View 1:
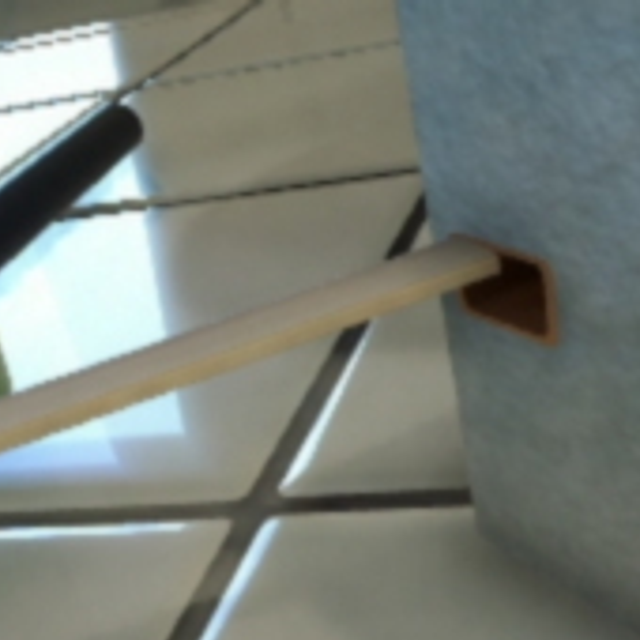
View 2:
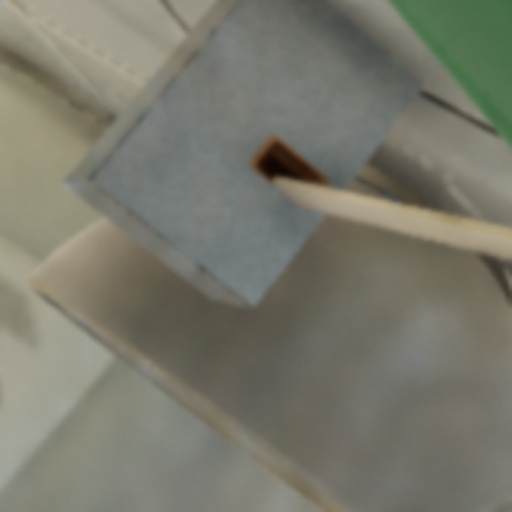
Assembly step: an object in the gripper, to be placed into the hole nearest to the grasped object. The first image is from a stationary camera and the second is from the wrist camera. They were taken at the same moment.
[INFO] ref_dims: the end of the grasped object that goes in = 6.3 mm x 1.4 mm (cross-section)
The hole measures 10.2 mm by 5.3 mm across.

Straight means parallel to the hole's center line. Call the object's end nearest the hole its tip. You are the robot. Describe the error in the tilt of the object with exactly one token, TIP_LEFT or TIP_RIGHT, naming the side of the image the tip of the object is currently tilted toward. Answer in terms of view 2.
TIP_LEFT
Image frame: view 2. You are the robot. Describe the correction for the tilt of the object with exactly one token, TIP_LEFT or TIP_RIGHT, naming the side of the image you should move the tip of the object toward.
TIP_RIGHT
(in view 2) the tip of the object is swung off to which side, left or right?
left
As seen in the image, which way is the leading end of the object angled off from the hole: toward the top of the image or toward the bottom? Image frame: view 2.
top
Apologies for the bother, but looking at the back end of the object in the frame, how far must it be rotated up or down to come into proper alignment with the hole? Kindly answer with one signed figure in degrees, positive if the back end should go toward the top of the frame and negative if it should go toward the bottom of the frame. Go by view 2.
+6°
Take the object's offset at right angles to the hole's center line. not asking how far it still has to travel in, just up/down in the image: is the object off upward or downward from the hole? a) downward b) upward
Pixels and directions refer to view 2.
a
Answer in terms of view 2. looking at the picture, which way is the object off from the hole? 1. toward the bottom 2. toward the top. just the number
1
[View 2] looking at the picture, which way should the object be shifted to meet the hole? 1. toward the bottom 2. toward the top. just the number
2
